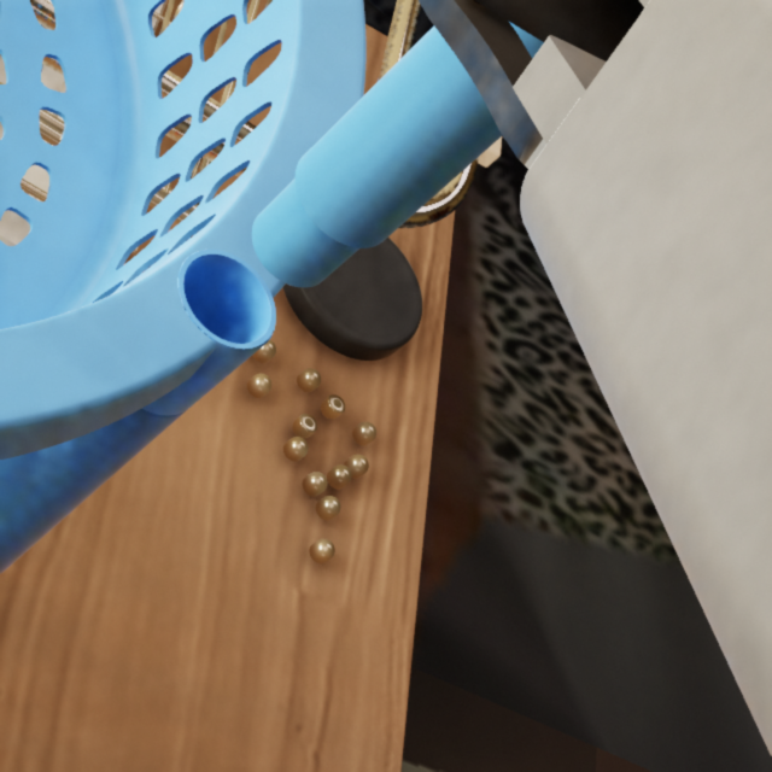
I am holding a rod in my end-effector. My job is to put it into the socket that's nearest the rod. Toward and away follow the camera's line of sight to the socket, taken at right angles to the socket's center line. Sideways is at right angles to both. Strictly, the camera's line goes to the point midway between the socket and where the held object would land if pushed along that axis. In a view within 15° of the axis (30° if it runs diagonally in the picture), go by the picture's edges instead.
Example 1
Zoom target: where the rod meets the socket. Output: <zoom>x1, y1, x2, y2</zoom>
<zoom>30, 20, 430, 420</zoom>
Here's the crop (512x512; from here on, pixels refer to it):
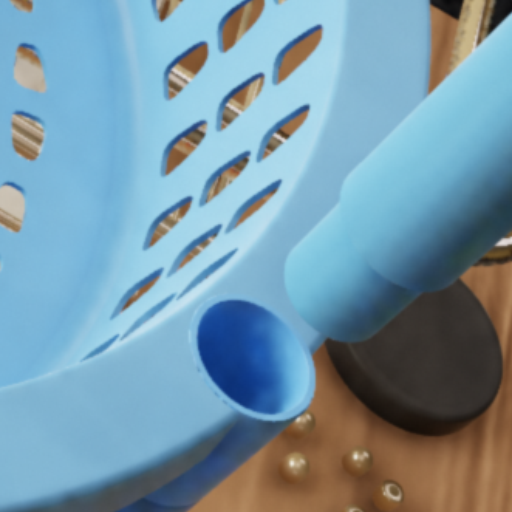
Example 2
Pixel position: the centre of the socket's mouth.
[253, 356]
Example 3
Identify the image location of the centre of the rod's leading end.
[332, 293]
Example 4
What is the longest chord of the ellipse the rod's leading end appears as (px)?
118
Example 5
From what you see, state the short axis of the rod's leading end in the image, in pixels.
79
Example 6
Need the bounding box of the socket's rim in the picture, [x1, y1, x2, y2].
[198, 301, 307, 412]
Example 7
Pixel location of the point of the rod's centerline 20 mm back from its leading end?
[408, 222]
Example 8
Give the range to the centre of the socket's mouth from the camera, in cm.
40.8 cm
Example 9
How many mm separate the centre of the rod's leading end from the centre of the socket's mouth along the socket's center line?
22.3 mm
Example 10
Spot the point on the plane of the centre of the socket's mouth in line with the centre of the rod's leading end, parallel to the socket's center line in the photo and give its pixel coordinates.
[252, 367]
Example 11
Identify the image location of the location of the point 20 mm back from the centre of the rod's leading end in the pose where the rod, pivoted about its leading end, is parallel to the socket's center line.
[408, 222]
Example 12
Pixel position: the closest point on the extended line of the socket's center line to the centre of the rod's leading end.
[332, 282]
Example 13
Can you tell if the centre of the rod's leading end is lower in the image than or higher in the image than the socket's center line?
lower
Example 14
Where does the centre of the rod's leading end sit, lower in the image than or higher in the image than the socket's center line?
lower
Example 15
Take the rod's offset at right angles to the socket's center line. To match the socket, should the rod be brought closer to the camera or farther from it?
Farther
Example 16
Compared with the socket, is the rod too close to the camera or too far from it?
Too close
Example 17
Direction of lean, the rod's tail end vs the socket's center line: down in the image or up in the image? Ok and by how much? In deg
0 degrees
